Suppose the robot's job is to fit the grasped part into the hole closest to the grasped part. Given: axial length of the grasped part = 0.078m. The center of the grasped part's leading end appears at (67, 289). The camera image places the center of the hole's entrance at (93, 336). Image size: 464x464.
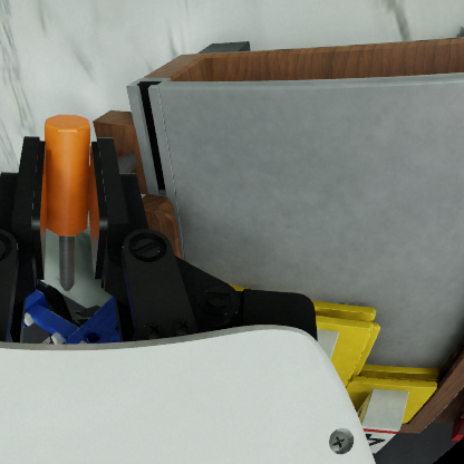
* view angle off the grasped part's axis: 44 deg
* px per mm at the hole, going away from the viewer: 1.6
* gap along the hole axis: 3.47 cm
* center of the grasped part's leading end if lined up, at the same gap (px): (75, 290)
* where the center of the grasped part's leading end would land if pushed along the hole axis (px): (85, 334)
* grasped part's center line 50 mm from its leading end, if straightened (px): (34, 195)

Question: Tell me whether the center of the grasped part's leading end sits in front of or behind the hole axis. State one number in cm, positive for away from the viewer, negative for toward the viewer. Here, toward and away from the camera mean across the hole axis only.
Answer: 0.24

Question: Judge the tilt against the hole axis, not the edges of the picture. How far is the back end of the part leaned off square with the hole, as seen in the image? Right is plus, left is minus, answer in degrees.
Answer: 13°

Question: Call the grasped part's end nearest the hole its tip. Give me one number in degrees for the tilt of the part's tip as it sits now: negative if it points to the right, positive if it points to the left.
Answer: +13°
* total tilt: 14 deg
